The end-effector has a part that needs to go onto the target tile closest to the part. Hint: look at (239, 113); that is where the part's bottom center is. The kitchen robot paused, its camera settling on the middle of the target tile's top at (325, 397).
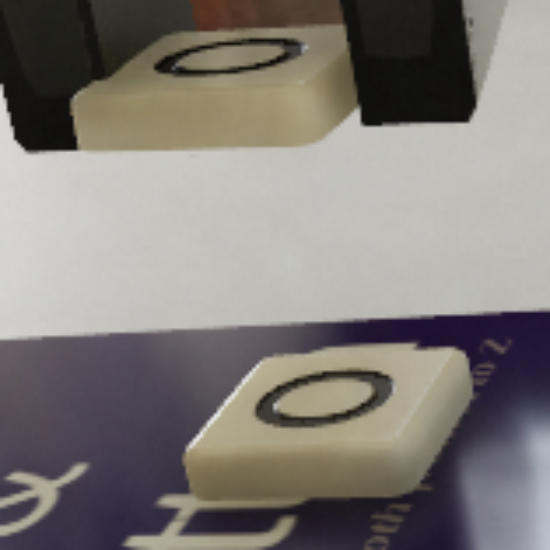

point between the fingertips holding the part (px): (267, 74)
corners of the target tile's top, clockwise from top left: (259, 352), (471, 342), (402, 447), (172, 454)
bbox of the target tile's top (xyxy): [172, 342, 471, 454]
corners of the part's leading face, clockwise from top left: (70, 154), (172, 83), (398, 74), (316, 148)
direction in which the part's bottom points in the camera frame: [0.13, 0.92, 0.37]
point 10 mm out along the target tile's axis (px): (301, 283)
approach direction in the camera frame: [0.21, 0.90, 0.38]
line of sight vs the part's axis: 76°
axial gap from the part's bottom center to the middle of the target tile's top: 25 mm
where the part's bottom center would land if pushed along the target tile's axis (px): (306, 414)
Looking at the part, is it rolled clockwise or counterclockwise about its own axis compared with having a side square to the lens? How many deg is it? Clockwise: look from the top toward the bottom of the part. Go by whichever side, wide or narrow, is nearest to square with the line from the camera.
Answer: 23° clockwise
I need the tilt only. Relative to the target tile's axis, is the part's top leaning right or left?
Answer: right
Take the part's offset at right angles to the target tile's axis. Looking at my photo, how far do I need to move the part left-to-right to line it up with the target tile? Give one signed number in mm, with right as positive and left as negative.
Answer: +2 mm
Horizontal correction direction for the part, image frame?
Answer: right
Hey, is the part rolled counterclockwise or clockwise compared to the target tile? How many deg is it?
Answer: 0°
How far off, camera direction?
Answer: 3 mm too close to the camera.
